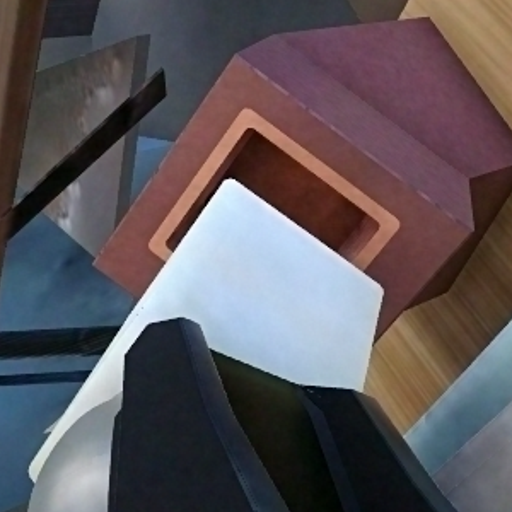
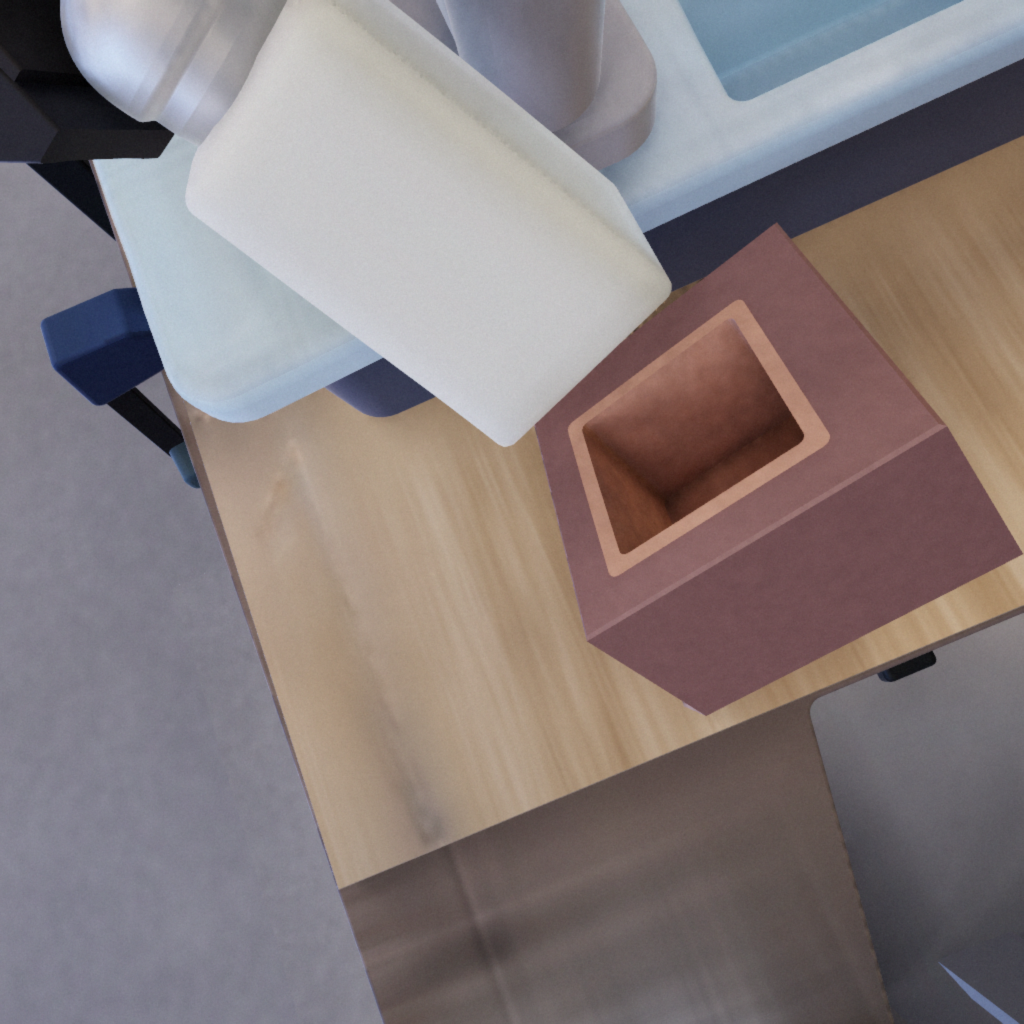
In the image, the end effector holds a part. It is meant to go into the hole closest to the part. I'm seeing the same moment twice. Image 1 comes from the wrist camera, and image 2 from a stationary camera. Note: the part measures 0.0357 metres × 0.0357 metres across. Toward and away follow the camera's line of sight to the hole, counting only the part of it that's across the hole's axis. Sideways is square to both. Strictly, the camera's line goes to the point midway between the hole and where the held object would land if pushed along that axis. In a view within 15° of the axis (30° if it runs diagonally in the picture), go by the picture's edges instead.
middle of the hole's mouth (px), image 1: (269, 235)
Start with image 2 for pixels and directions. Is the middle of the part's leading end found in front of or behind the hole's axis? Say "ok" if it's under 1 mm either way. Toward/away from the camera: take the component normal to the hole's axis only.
behind
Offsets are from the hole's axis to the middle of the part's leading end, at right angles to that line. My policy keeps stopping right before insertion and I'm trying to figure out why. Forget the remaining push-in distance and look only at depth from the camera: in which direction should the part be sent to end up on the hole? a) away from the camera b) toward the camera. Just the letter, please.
b
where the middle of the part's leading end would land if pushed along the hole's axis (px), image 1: (285, 243)
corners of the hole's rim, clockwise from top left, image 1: (249, 124), (383, 225), (287, 339), (162, 245)
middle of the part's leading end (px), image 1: (254, 302)
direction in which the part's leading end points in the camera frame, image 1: [0.14, -0.16, 0.98]
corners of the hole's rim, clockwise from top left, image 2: (580, 426), (731, 315), (808, 438), (621, 557)
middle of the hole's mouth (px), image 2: (678, 431)
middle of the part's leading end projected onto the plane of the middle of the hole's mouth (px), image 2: (668, 420)
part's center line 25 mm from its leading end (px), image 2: (449, 225)
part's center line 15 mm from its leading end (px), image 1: (240, 332)
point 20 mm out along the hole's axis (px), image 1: (248, 269)
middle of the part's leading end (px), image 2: (568, 318)
